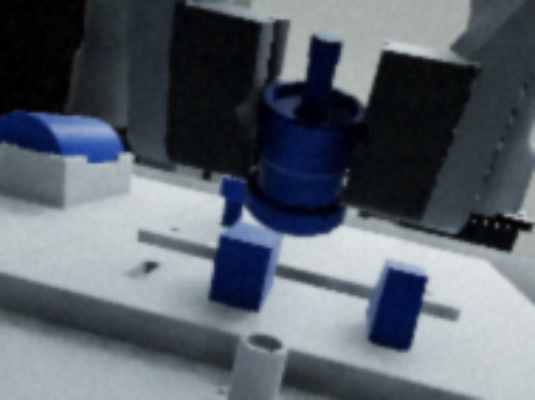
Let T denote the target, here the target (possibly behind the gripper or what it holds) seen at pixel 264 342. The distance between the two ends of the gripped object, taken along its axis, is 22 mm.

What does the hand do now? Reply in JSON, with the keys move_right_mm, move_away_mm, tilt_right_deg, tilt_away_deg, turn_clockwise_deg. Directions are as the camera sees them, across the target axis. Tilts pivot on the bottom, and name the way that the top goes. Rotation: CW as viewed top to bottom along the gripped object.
{"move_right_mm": 0.2, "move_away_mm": 2.1, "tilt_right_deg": 2, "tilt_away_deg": 24, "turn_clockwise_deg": 0}
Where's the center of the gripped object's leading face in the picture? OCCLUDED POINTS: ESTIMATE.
(294, 207)
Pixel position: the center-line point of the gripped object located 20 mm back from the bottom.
(323, 57)
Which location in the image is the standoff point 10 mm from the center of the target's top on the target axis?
(277, 284)
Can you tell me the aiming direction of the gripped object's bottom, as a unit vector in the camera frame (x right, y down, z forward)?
[-0.12, 0.68, 0.73]
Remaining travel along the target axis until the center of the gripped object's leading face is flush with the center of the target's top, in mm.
22.4 mm
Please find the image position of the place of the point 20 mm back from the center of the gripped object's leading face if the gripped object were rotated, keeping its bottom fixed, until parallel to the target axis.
(329, 51)
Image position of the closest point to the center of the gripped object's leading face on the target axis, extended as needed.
(295, 205)
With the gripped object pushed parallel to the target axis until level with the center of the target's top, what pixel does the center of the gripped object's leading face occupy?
(262, 347)
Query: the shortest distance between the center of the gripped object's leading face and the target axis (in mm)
2.1 mm
